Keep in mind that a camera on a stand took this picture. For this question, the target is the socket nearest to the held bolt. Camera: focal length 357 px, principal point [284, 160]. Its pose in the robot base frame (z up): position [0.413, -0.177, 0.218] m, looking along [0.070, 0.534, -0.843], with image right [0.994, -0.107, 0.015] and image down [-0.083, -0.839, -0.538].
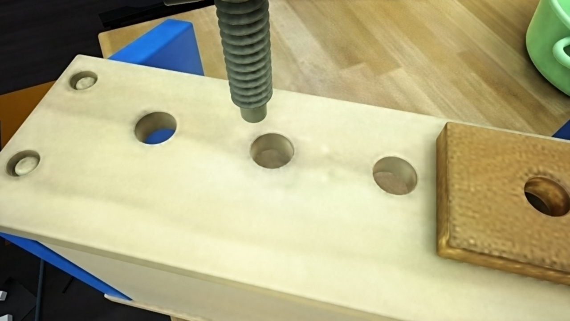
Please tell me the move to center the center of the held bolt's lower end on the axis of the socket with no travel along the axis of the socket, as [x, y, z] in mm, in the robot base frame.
[4.7, 0.3, 0.0]
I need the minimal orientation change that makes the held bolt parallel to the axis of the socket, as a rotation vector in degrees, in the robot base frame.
[2, 1, 0]
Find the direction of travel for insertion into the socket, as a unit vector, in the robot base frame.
[0.00, 0.00, -1.00]
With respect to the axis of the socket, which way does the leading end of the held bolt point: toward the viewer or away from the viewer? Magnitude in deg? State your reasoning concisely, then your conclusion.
If it were straight, the held bolt would be seen about 40° from end-on
It's seen about 42° from end-on
Its top leans 42 - 40 = 2° away from the viewer, so its leading end points toward the viewer
Final answer: 2° toward
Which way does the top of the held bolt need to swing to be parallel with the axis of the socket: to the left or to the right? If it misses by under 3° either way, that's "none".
none
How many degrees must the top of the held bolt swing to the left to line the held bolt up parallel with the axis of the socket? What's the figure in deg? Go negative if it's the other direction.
-1
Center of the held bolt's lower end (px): [254, 114]
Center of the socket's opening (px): [271, 149]
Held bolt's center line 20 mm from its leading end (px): [247, 56]
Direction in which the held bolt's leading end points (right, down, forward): [0.00, 0.57, 0.82]
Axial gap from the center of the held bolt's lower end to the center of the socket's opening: 18.9 mm
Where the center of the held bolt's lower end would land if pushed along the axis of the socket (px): [257, 151]
